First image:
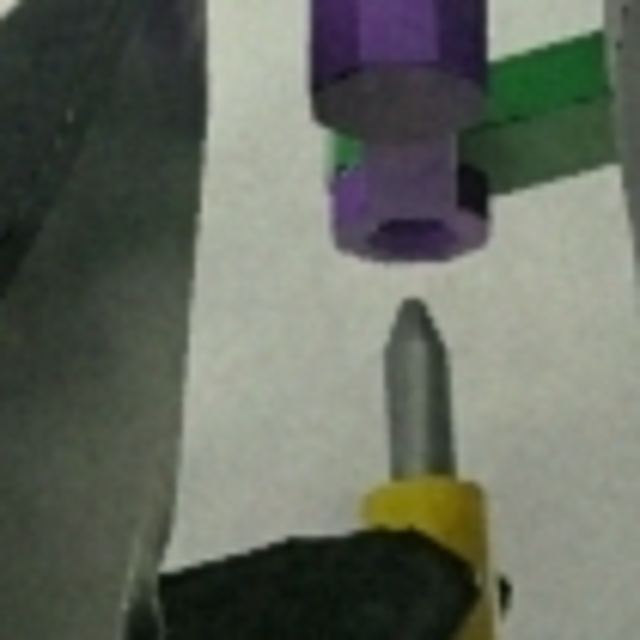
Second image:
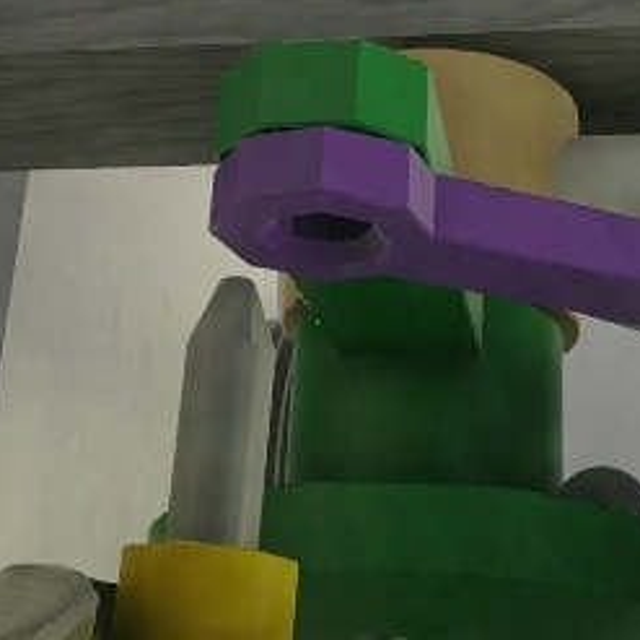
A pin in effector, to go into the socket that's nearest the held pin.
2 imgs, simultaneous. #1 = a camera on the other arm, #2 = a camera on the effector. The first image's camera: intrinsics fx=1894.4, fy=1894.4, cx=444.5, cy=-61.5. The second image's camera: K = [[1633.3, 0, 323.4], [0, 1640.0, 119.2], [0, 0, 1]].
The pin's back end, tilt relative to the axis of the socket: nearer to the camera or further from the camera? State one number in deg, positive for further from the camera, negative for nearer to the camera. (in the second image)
1
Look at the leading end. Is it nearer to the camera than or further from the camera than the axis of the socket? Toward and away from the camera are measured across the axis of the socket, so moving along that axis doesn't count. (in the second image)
Nearer
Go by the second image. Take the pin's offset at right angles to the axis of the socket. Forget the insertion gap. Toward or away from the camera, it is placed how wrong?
Too much toward the camera
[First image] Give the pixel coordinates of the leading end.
(412, 300)
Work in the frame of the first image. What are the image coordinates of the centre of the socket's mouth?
(411, 235)
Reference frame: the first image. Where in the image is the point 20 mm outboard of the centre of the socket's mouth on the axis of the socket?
(417, 410)
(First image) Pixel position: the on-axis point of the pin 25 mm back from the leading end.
(426, 521)
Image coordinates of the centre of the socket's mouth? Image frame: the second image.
(323, 238)
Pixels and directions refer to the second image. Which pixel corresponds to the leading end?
(237, 279)
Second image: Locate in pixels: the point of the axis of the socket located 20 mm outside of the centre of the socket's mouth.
(308, 477)
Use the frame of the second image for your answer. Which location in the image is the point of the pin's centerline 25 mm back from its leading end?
(205, 599)
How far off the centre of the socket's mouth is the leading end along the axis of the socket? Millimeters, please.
5.0 mm
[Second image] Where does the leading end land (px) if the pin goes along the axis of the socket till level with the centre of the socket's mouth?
(243, 221)
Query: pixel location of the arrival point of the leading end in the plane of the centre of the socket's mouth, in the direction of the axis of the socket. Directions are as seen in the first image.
(411, 259)
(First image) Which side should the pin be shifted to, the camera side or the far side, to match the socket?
The camera side, 7.2 mm.
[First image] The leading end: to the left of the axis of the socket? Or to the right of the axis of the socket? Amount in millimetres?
Left, 0.1 mm
